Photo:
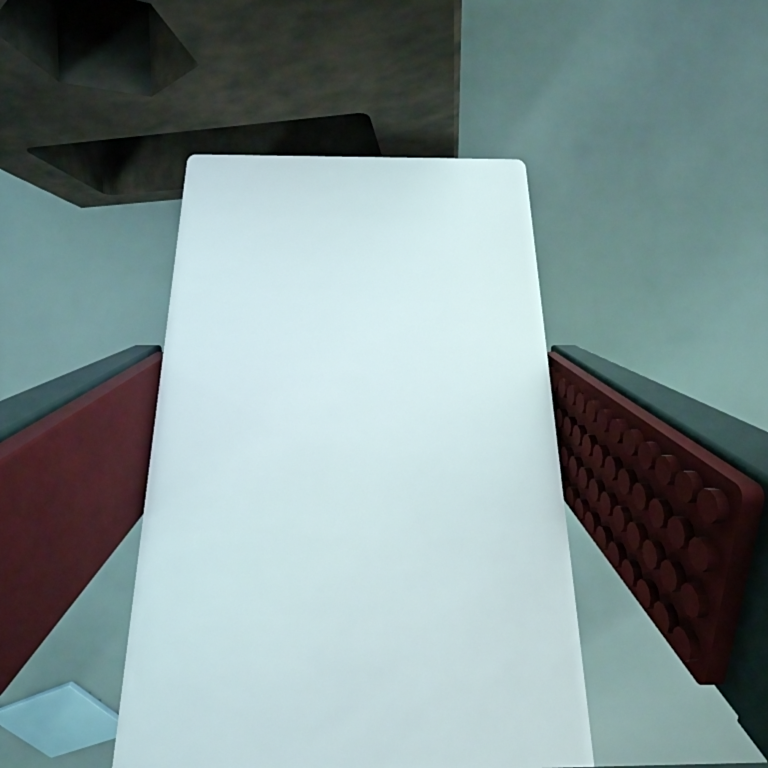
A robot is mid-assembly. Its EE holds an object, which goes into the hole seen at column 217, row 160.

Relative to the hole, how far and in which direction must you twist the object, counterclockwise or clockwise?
Twist it 10° counterclockwise.

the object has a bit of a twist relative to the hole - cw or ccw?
cw

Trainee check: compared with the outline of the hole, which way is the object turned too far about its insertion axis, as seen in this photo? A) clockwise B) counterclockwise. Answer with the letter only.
A

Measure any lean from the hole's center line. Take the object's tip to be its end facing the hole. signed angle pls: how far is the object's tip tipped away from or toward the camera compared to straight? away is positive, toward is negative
+17°

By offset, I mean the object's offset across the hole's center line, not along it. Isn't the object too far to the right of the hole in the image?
Yes

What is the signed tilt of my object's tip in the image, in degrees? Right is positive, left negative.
4°

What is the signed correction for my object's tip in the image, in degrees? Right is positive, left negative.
-4°

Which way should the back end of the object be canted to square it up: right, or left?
It should be canted right.
